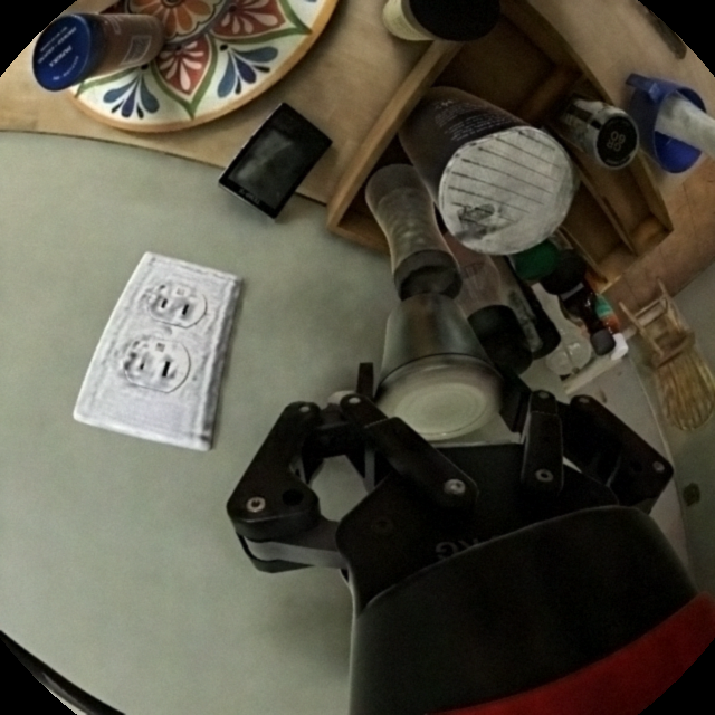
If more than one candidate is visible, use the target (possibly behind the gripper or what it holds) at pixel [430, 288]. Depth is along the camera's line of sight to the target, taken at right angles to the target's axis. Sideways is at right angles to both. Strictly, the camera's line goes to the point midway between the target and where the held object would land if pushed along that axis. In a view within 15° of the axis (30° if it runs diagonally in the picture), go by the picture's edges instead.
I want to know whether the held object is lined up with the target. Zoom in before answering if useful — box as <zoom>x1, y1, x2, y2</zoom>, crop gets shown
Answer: <zoom>290, 210, 520, 440</zoom>
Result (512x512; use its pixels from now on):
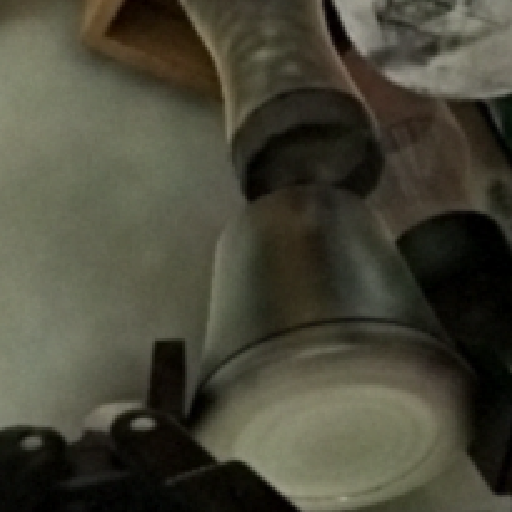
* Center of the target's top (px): [313, 175]
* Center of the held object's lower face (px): [303, 256]
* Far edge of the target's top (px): [325, 221]
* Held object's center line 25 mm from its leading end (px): [316, 324]
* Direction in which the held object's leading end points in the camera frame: [0.03, -0.74, 0.68]
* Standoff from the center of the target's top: 28.7 mm
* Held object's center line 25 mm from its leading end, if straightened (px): [321, 333]
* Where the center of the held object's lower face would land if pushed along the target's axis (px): [284, 182]

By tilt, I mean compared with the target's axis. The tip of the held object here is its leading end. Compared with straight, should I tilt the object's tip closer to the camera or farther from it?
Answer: Closer to the camera.

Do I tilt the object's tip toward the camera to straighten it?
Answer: Yes.

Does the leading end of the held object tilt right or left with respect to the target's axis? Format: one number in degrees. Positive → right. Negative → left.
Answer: 1

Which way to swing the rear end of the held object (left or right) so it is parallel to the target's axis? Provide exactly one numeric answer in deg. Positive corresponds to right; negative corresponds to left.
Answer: 1

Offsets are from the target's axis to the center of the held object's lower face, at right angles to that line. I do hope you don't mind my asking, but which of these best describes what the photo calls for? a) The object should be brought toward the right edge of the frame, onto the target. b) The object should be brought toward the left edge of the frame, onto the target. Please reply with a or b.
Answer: a

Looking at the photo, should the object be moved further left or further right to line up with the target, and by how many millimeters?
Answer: Further right, 8.8 mm
